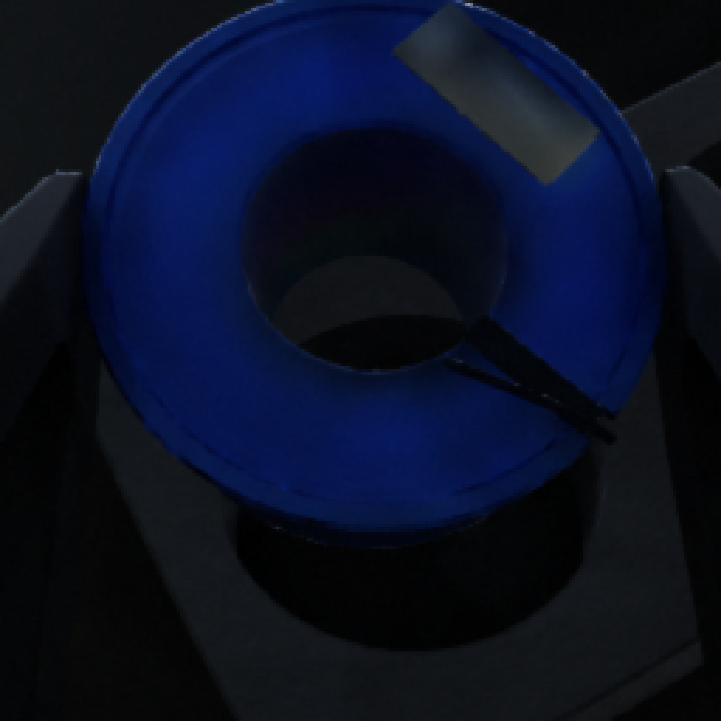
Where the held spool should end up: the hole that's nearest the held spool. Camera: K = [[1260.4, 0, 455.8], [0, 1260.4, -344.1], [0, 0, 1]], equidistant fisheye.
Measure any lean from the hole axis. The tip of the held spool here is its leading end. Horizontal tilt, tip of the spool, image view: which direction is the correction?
Right
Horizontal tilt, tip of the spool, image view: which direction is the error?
Left
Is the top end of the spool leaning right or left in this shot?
Right.
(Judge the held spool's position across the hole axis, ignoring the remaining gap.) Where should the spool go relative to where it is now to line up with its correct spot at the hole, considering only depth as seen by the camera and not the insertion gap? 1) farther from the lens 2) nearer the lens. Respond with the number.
2
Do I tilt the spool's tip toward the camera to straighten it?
Yes.
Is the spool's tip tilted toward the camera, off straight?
No.
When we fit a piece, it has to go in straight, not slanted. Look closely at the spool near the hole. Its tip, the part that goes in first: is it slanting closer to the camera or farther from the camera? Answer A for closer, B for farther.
B
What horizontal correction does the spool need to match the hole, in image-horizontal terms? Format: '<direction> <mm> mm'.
right 5.0 mm
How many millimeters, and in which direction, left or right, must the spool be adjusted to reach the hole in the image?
5.0 mm, right
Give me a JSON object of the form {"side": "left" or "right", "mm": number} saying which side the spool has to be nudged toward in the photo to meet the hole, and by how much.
{"side": "right", "mm": 5.0}
